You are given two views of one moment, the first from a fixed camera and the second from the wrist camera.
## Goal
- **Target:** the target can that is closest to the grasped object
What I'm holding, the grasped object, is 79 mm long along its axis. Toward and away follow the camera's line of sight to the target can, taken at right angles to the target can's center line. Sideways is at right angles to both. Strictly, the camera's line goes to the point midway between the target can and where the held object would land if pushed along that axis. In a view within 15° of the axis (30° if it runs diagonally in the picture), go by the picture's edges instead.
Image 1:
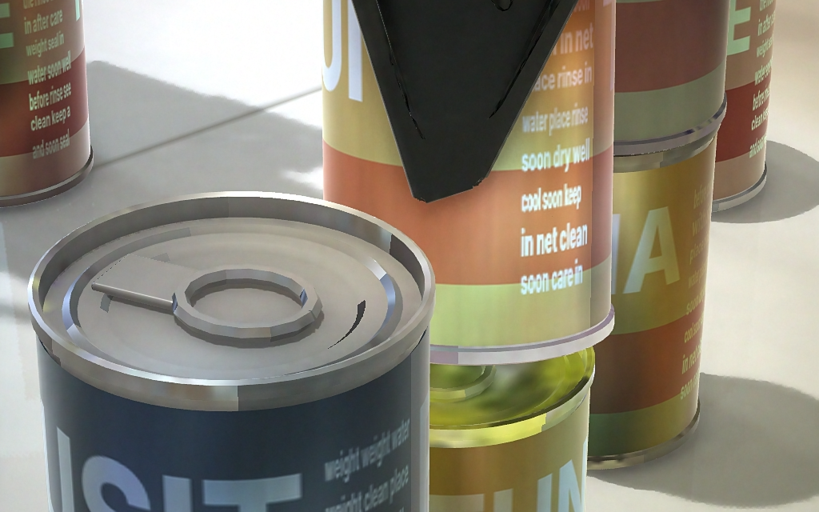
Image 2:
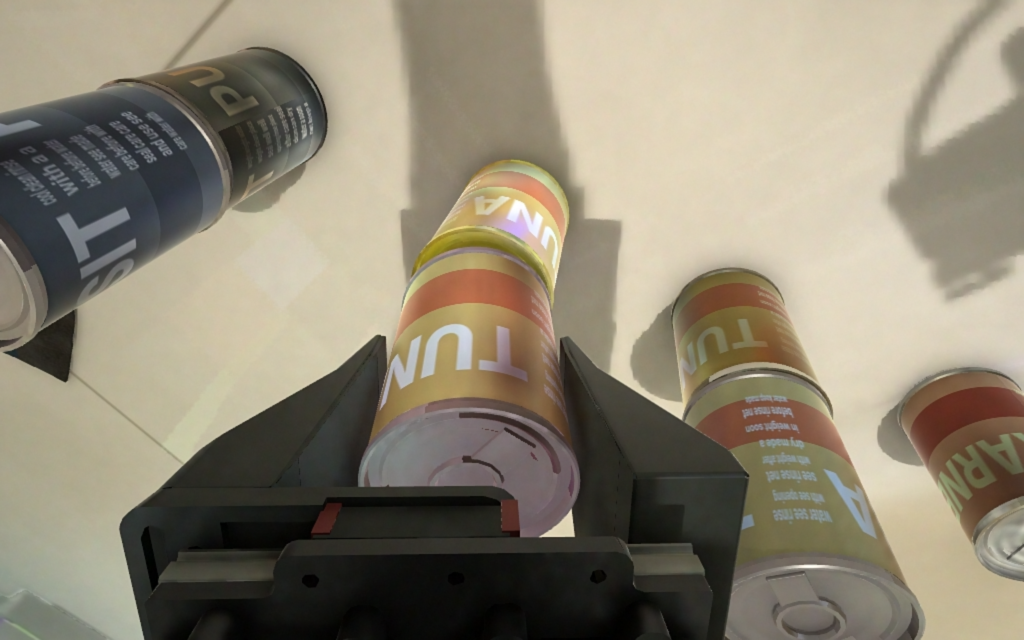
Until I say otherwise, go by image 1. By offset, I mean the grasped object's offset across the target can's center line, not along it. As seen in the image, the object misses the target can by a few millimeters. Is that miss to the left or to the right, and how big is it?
To the right, 3.2 mm

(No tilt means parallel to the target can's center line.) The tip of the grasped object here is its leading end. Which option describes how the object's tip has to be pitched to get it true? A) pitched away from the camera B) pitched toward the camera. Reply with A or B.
A
